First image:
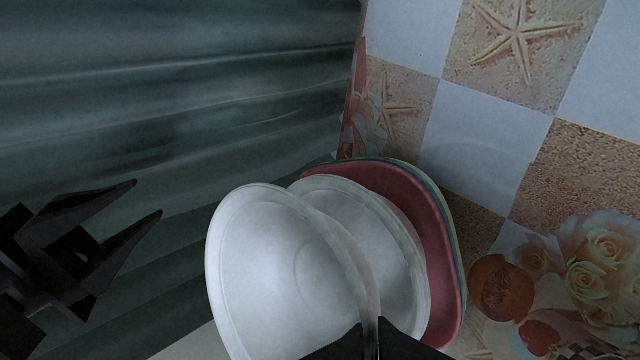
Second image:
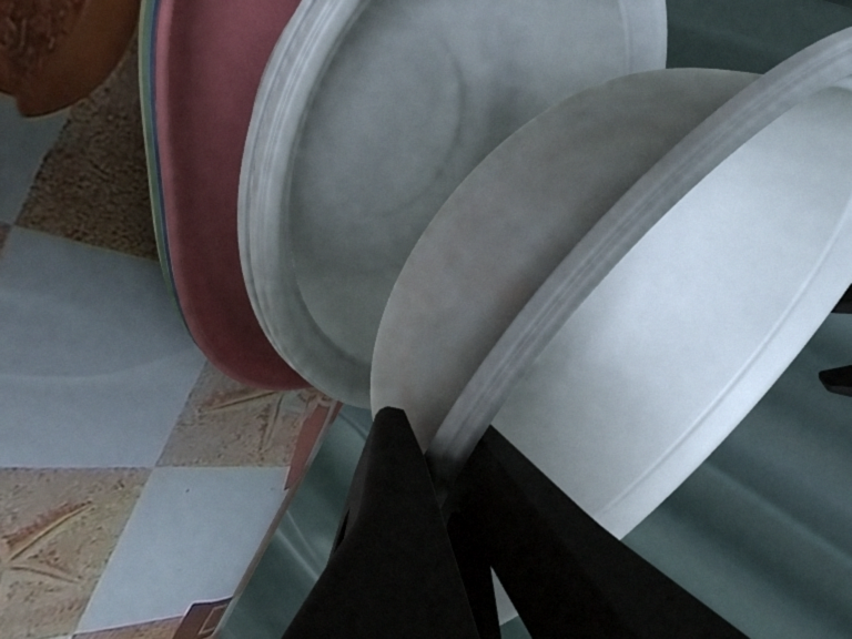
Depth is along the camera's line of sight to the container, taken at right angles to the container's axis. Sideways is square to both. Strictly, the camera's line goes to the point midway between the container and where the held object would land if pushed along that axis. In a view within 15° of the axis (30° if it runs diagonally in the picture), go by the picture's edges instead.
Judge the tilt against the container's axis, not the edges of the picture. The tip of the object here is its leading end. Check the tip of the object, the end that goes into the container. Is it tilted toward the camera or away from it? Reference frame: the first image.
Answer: Away from it
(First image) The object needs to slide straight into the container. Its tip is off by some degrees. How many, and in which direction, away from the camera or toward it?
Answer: 5.5 degrees, away from the camera.
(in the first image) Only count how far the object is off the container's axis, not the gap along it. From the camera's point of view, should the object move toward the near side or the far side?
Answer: Toward the far side.
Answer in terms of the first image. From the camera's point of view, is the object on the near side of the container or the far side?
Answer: The near side.
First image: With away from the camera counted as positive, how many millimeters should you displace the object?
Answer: 18.5 mm
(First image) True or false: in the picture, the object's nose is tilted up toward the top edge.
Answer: False
